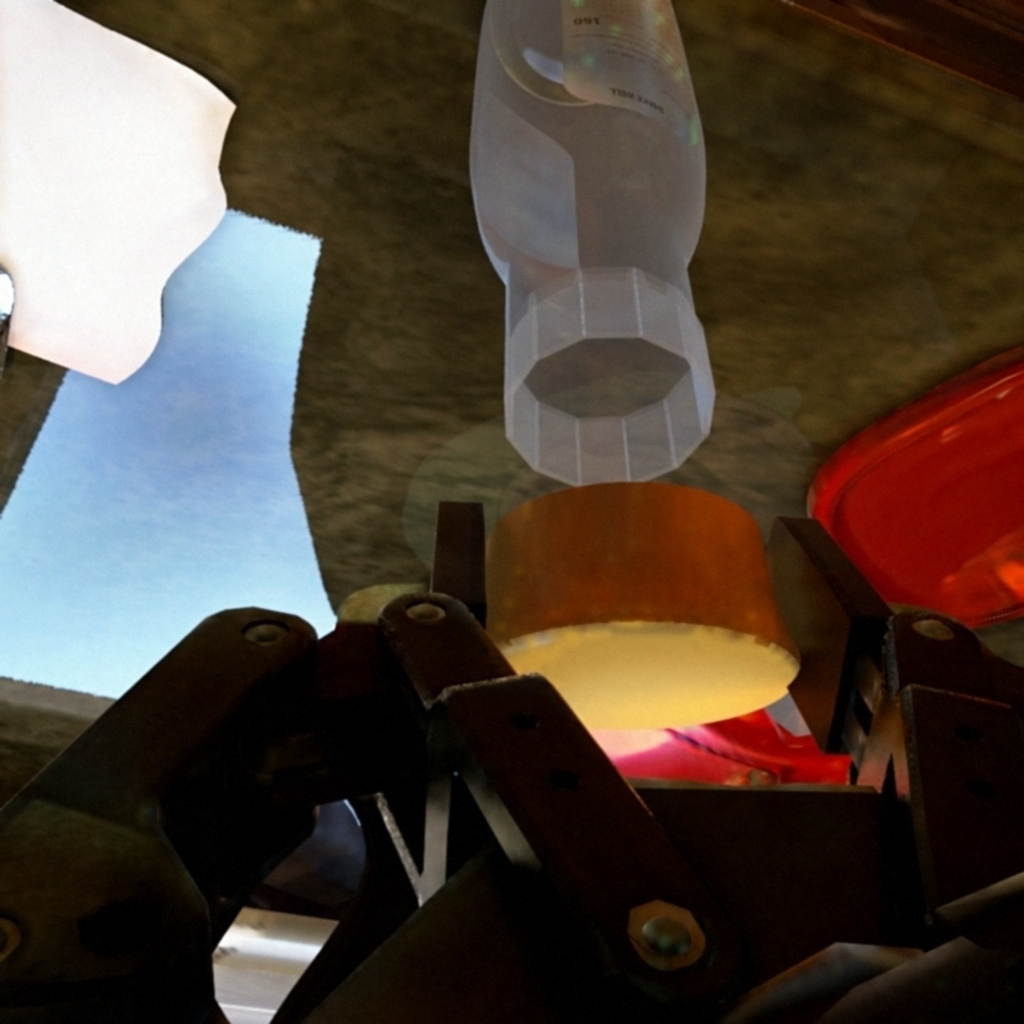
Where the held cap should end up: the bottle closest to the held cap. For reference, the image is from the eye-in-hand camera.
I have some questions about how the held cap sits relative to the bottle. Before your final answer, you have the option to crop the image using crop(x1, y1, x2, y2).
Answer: crop(280, 190, 870, 780)
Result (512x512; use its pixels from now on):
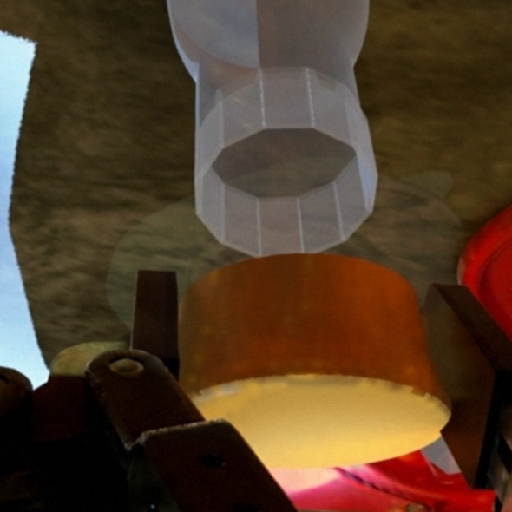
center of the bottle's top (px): (285, 194)
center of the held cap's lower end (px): (297, 310)
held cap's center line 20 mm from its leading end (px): (301, 410)
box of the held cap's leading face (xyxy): [179, 252, 417, 356]
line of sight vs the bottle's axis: 42°
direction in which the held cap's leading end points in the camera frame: [0.01, -0.88, 0.47]
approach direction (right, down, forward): [0.01, -0.73, 0.68]
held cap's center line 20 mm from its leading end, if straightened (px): (304, 396)
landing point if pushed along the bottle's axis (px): (286, 182)
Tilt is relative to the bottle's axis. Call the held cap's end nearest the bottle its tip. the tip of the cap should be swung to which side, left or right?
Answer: left
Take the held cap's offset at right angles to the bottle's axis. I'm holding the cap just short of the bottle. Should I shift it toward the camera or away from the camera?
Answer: I should shift it away from the camera.
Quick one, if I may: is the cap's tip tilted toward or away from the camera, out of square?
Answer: Toward
